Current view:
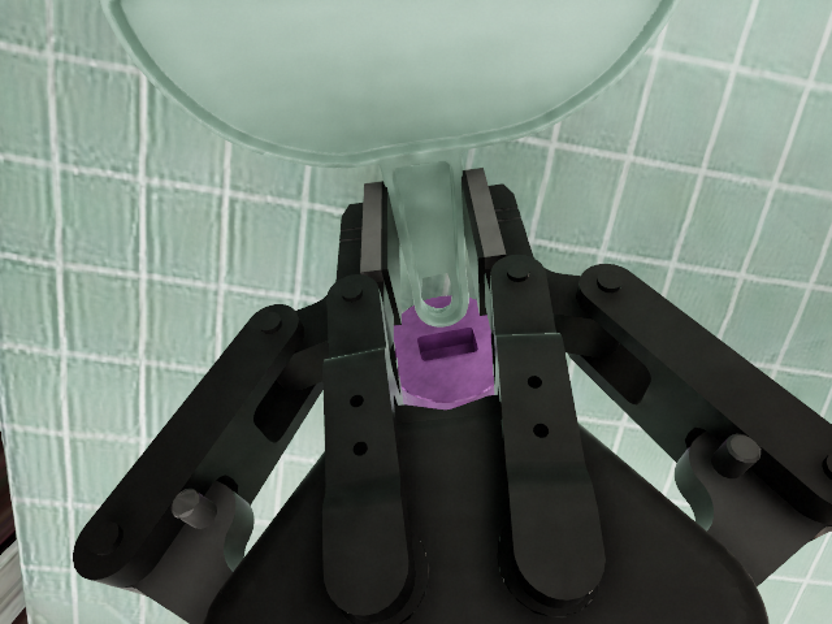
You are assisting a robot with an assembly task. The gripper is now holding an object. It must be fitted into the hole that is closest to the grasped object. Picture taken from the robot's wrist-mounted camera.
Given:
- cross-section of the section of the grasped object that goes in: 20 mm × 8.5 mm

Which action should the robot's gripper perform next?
Tilt the object's tail end 3° further from the camera, pivoting on its leading end. Roll it 5° anticlockwise, as seen from its tail end. Then guide it straight in.
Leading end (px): (443, 319)
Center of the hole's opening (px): (447, 344)
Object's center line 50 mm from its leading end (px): (429, 228)
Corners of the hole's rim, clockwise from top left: (416, 337), (472, 326), (478, 351), (421, 362)
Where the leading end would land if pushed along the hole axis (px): (446, 343)
